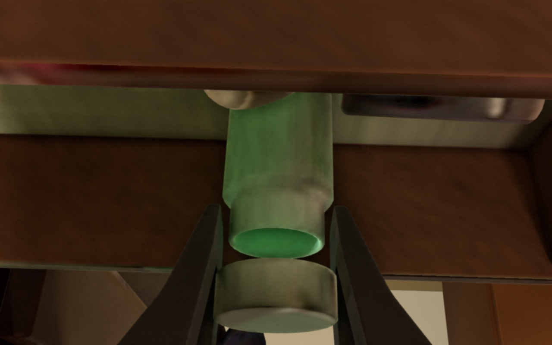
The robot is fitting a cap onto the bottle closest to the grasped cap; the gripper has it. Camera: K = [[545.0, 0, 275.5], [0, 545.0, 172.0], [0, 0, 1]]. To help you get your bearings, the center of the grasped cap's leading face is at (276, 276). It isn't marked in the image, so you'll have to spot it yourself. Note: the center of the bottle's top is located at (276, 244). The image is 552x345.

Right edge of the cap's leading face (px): (336, 277)
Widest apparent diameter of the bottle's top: 97 px
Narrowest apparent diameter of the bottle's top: 33 px
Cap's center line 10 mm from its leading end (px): (275, 317)
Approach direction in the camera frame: [0.03, -0.89, 0.46]
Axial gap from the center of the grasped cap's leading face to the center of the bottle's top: 9.3 mm
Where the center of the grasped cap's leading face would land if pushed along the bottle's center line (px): (277, 240)
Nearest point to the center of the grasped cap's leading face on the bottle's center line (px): (275, 279)

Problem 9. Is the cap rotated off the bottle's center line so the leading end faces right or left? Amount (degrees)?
Left, 1 degree

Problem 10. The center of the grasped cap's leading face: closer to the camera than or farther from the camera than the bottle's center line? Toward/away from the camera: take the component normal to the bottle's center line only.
Closer
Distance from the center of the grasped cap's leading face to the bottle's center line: 2.9 mm
